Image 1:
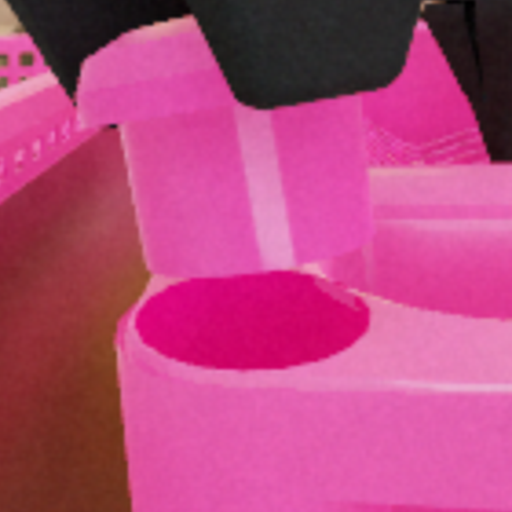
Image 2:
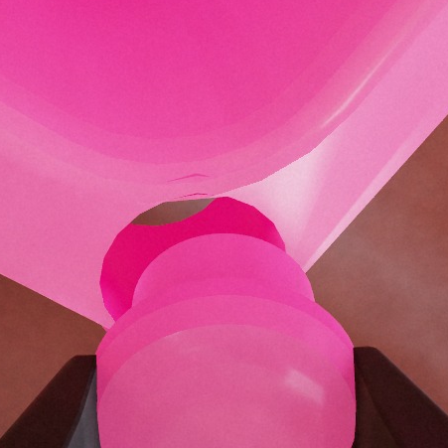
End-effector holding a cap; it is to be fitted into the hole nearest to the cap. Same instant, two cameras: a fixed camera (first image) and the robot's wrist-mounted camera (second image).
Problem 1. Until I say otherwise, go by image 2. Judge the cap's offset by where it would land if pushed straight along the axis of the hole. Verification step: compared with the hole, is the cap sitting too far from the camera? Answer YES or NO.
YES
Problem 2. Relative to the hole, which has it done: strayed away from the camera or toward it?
away
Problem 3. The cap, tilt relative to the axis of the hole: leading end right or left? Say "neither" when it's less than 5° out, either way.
Right
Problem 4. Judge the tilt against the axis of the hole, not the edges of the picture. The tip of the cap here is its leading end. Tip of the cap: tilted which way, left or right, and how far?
10.7° to the right
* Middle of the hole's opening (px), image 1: (251, 314)
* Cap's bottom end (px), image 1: (259, 247)
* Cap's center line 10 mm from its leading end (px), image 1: (243, 145)
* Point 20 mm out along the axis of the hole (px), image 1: (244, 120)
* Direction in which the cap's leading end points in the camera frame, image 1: [0.16, 0.98, 0.14]
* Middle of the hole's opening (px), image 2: (194, 274)
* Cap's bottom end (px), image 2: (223, 309)
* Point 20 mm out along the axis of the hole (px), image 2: (227, 375)
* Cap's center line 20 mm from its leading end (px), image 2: (226, 427)
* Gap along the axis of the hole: 8 mm
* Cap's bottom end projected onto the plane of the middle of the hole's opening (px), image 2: (210, 273)
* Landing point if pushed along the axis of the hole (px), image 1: (261, 322)
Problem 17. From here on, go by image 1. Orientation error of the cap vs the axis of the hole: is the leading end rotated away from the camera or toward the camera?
Toward
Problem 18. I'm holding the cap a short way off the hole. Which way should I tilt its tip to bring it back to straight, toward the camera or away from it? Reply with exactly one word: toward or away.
away
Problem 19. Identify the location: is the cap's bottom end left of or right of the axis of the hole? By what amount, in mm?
Right, 1 mm
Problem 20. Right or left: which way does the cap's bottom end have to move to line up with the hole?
Left
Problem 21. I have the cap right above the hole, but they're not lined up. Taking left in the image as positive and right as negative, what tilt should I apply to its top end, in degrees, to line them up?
-6.7°
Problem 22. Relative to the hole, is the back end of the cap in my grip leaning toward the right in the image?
No
